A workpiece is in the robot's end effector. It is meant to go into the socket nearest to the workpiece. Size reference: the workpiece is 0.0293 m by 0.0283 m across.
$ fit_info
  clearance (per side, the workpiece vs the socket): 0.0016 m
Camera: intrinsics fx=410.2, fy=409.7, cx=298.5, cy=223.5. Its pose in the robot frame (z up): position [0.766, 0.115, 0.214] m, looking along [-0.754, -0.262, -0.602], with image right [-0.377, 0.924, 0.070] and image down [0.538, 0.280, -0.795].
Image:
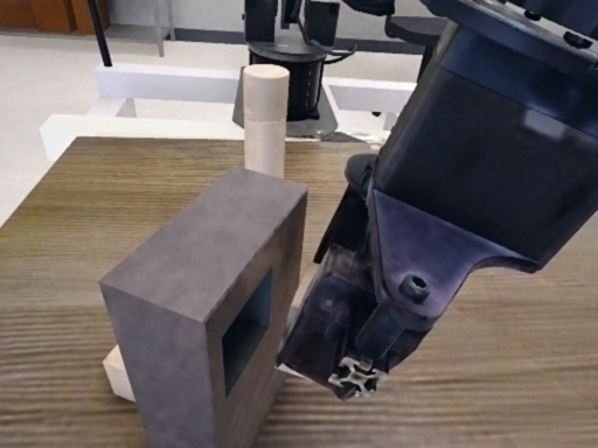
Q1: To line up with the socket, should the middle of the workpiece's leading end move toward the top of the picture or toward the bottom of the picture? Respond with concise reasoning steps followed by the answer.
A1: Leading end at (292, 311), socket at (249, 331)
Gap along the axis ≈ 8.5 mm
Pushed straight in, it lands at (270, 303)
Its miss has a component of 33.2 px toward the top of the picture
Scale that way ≈ 2.97 px/mm
Offset = 33.2 / 2.97 = 11.2 mm
=> Down
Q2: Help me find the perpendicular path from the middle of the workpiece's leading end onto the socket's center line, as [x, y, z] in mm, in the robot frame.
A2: [16.5, 0.0, 3.3]
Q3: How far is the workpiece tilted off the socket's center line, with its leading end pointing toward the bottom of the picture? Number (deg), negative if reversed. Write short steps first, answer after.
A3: Leading end at (292, 311)
10 mm back along its center line: (319, 320)
If it were straight, that would be at (318, 320)
The difference has a component of 1.0 px toward the top of the picture
At about 2.88 px/mm, that's 1.0 / 2.88 = 0.3 mm
Its back end leans asin(0.3 / 10) = 2° that way, so its leading end points toward the bottom of the picture
=> +2
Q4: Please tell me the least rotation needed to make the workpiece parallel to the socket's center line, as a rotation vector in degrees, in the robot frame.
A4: [6, 0, -7]
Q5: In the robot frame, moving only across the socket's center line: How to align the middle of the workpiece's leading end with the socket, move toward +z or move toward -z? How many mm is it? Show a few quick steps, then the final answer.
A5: Move toward the bottom of the picture ≈ 11.2 mm, along [0.80, 0.00, -0.60]
Move further from the camera ≈ -12.6 mm, along [-0.60, 0.00, -0.80]
z: 11.2 × -0.6 + -12.6 × -0.8 = 3.4 mm
=> +z, 3.4 mm
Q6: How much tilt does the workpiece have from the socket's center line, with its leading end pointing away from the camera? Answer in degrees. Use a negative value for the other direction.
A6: -9
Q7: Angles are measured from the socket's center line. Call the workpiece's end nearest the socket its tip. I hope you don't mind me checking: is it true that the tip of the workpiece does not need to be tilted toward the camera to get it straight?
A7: Yes
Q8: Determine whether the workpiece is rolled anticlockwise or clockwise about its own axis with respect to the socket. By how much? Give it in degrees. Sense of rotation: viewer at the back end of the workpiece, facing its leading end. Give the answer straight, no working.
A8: Clockwise, 11°
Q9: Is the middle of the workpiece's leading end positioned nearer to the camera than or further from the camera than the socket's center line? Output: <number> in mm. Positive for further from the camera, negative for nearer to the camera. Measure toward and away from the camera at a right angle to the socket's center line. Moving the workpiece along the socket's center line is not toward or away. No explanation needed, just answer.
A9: +12.6
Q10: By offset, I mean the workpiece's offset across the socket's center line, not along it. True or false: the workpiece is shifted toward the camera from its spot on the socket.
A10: False
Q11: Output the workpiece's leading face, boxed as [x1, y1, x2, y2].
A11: [273, 259, 309, 368]
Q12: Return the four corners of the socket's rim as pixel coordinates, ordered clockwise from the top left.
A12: (272, 265), (269, 326), (225, 399), (221, 337)
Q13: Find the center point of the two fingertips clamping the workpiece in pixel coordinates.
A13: (324, 329)
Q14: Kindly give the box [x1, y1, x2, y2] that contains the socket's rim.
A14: [221, 265, 272, 399]
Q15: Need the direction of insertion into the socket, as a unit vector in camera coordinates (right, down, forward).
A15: [-0.92, -0.28, 0.26]
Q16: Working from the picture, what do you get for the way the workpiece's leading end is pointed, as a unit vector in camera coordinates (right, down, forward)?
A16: [-0.95, -0.29, 0.11]
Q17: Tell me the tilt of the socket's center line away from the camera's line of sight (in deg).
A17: 73°
